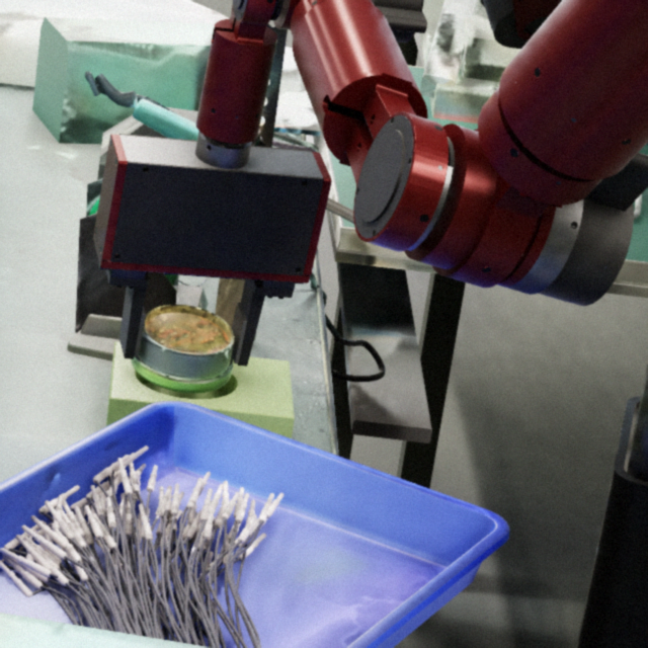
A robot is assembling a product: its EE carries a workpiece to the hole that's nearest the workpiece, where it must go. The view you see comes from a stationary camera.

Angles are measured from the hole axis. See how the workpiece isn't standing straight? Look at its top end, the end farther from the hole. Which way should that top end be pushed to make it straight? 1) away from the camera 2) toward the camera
1
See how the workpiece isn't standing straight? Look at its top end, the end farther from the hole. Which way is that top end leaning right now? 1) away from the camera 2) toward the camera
2
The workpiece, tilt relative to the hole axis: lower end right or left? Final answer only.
left
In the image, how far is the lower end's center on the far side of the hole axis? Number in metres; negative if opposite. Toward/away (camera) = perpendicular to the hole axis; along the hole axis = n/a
0.005
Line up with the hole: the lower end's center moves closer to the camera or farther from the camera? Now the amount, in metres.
0.005 m closer
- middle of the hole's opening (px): (186, 377)
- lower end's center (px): (180, 365)
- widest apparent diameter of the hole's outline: 104 px
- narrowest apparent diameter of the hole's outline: 40 px
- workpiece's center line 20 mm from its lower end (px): (185, 342)
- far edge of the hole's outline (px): (188, 358)
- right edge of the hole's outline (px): (237, 384)
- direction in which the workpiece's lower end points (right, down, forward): [-0.20, 0.83, 0.51]
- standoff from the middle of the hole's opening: 0.007 m
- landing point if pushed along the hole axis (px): (179, 374)
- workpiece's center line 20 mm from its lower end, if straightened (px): (184, 339)
